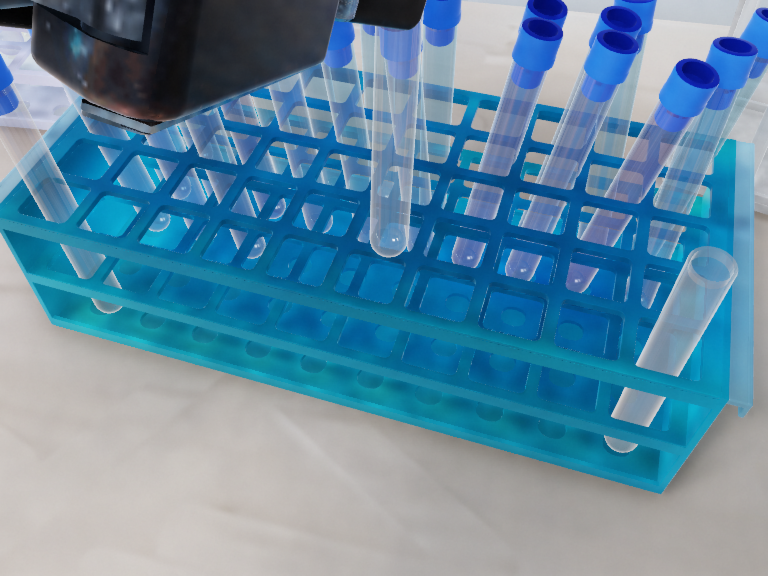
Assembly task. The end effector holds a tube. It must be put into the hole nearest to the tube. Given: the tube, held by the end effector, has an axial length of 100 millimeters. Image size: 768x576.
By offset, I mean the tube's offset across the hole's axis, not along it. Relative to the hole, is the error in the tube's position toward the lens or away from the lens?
Away from the lens
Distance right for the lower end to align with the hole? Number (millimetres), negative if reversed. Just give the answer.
-5.8
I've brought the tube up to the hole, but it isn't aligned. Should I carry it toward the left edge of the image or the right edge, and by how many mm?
The left edge, 5.8 mm
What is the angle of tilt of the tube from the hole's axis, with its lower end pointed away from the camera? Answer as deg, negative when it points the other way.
-11
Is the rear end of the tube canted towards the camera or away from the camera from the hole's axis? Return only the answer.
Away
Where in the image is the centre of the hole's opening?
(370, 275)
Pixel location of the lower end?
(388, 253)
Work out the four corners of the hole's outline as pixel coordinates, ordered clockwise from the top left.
(351, 247), (407, 261), (390, 305), (331, 290)
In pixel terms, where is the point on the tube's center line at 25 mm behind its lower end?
(391, 184)
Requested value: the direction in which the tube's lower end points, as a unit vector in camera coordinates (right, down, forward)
[-0.03, 0.76, 0.64]
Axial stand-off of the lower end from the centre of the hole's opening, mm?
5.9 mm
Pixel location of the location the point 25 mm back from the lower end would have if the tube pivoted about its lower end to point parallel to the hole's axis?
(387, 194)
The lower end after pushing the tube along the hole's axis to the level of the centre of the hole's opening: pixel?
(388, 265)
